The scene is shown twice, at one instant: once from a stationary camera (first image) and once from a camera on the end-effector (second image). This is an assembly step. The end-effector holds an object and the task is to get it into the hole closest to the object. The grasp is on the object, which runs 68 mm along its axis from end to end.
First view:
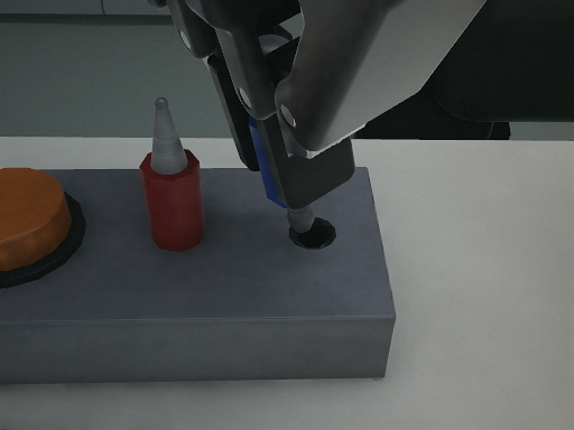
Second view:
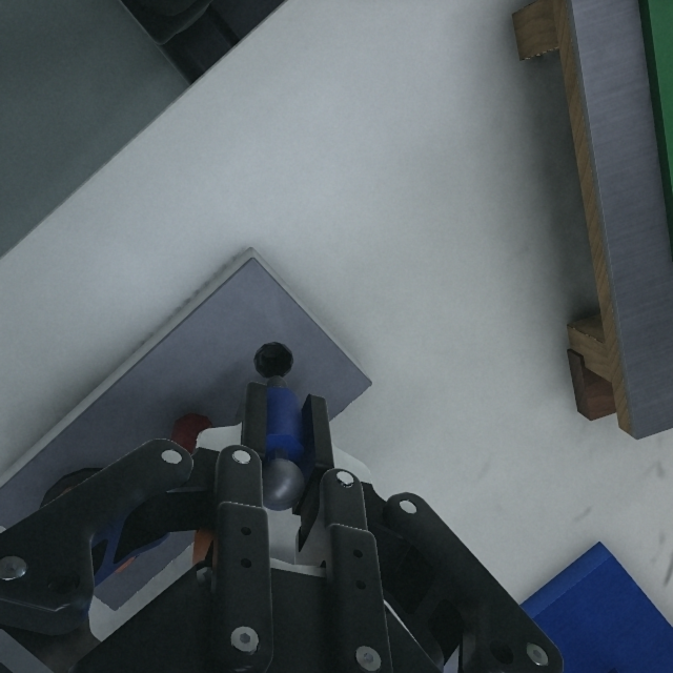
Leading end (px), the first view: (302, 227)
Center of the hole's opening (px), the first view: (312, 232)
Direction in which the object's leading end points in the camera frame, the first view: [0.15, 0.65, 0.74]
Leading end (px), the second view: (276, 380)
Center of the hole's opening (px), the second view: (273, 360)
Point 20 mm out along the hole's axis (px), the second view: (276, 377)
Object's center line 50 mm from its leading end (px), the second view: (278, 463)
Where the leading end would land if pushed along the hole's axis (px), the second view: (275, 374)
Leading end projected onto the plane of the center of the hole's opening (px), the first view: (302, 243)
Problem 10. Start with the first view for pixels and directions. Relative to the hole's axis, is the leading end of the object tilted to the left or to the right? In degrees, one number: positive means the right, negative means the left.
+9
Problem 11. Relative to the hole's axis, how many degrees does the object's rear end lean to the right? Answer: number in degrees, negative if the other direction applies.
-9
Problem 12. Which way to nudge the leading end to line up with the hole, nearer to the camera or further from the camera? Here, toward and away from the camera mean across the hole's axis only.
Further
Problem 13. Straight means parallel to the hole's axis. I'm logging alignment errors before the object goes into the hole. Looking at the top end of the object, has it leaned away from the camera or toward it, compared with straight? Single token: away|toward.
toward
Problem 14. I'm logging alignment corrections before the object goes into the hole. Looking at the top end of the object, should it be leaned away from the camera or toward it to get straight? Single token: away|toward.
away
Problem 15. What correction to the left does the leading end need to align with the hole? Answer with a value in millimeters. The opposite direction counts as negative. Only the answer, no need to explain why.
-3.0
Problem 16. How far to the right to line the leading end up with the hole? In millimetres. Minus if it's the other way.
+3.0
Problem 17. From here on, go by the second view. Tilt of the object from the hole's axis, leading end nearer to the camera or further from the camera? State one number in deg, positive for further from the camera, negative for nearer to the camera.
-11
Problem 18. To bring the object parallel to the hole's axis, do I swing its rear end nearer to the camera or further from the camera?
Nearer
